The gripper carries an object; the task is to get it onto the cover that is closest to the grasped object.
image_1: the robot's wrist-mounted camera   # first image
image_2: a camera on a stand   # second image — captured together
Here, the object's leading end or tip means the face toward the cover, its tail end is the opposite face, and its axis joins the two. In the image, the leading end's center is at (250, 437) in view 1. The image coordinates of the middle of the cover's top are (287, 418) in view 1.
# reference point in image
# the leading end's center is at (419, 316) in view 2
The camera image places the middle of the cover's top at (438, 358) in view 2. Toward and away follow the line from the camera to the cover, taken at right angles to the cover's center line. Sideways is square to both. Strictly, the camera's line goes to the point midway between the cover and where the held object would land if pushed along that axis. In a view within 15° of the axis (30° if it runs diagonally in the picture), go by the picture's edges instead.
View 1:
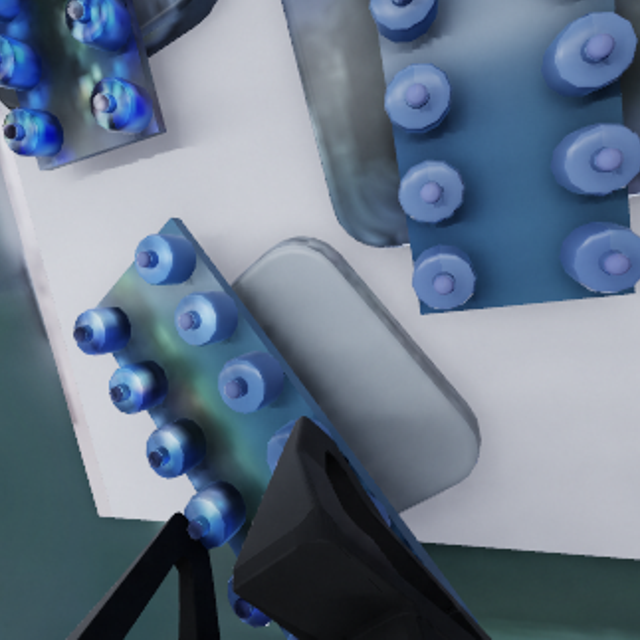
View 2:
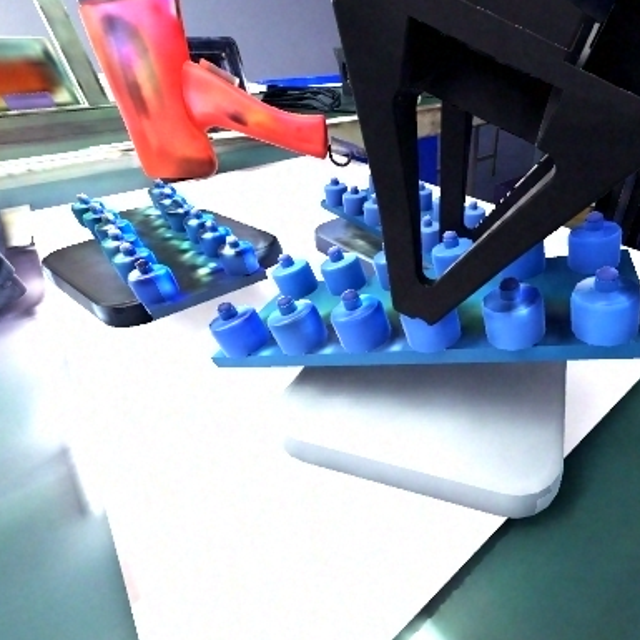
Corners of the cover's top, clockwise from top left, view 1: (122, 383), (299, 224), (502, 464), (278, 576)
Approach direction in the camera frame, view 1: [0.33, -0.23, 0.91]
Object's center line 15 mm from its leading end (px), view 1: (229, 451)
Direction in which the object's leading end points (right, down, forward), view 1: [0.48, -0.04, 0.88]
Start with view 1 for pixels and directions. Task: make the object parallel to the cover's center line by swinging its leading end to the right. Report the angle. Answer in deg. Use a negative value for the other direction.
-13
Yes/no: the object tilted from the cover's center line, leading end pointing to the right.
Yes
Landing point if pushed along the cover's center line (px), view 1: (271, 407)
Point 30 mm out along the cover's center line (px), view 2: (439, 304)
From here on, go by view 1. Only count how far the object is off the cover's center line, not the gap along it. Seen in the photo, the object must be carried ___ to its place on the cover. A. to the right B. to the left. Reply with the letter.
A
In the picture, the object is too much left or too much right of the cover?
Too much left
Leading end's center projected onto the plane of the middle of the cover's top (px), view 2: (420, 358)
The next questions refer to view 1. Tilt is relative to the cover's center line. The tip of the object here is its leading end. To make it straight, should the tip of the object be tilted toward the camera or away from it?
The tip should be tilted 5° toward the camera.
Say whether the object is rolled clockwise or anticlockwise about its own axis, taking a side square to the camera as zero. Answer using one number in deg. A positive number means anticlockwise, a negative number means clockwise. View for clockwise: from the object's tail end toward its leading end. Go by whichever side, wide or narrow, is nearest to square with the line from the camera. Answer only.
4
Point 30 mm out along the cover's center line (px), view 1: (264, 459)
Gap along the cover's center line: 24 mm
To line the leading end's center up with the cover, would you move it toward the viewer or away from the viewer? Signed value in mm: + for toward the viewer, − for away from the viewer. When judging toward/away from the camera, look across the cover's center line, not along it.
0
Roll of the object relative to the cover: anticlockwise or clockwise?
Anticlockwise
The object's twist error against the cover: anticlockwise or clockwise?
The twist error is anticlockwise.
